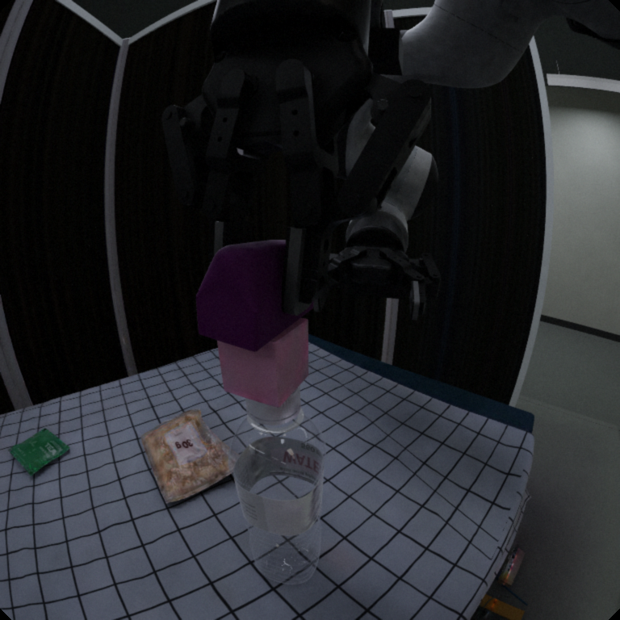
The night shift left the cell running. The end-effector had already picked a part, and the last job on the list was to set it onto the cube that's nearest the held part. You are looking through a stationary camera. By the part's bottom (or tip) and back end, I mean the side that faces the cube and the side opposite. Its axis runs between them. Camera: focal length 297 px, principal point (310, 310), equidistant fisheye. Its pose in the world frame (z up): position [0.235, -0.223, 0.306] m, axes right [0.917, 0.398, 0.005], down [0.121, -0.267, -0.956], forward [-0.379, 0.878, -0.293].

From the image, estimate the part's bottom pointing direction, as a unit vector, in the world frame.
[-0.10, 0.01, -1.00]
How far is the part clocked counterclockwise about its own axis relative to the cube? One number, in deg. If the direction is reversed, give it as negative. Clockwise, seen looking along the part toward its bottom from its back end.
2
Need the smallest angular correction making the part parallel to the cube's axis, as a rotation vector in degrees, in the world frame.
[-1, -6, 0]
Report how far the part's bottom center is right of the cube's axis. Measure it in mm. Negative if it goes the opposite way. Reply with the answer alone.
-1
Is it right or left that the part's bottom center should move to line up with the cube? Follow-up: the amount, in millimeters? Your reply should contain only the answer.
Right, 1 mm
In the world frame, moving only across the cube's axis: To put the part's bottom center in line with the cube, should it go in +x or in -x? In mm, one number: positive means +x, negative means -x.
1
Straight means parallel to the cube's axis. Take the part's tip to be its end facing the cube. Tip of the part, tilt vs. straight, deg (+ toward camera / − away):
-4°
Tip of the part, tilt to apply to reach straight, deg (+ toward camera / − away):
4°
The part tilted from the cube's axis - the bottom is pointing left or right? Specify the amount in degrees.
Left, 4 deg
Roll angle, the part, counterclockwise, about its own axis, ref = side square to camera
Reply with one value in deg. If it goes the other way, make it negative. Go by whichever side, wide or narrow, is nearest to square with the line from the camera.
-30
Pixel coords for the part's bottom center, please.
(262, 319)
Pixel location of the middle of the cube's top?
(263, 323)
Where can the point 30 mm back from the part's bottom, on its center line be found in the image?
(264, 259)
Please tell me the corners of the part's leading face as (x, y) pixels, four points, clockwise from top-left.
(196, 333), (266, 297), (314, 308), (256, 353)
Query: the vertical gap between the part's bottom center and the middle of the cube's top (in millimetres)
2 mm
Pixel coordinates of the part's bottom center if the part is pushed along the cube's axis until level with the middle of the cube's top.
(262, 323)
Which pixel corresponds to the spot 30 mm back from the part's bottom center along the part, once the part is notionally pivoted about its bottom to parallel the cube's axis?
(259, 258)
